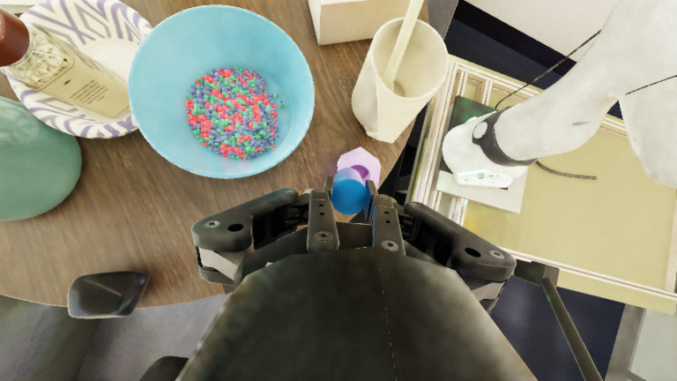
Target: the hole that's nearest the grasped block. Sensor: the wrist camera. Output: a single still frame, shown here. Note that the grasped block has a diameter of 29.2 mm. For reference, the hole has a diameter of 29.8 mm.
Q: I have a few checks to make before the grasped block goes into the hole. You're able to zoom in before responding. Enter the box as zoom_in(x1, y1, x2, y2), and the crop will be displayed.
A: zoom_in(290, 130, 390, 230)
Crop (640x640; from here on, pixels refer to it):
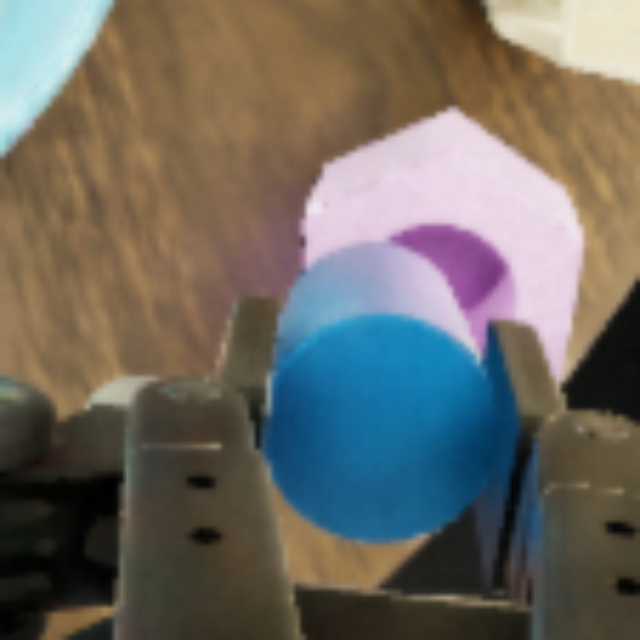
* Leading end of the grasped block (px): [370, 328]
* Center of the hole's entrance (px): [434, 303]
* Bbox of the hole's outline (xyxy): [352, 223, 517, 379]
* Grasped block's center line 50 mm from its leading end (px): [378, 410]
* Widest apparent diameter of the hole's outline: 166 px
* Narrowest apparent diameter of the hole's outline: 155 px
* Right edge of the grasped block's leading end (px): [459, 335]
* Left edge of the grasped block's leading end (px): [282, 320]
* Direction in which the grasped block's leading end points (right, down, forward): [0.03, -0.26, 0.97]
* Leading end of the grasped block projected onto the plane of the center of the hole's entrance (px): [377, 287]
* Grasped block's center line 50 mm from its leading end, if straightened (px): [348, 455]
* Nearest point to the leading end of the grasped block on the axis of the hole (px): [432, 345]
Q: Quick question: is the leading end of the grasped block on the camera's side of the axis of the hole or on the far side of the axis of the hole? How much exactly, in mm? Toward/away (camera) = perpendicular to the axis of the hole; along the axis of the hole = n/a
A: Camera's side, 2.0 mm
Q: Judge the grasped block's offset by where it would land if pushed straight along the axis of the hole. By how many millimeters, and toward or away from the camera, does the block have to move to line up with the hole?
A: 2.0 mm away from the camera.
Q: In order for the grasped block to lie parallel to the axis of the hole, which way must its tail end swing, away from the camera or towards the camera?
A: Away
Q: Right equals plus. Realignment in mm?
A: 10.5 mm
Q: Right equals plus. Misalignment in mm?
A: -10.5 mm
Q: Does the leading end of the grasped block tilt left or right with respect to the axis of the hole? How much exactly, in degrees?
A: Left, 3.7°
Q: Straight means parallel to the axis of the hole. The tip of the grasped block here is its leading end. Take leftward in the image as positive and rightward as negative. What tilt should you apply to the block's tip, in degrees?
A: -3.7°
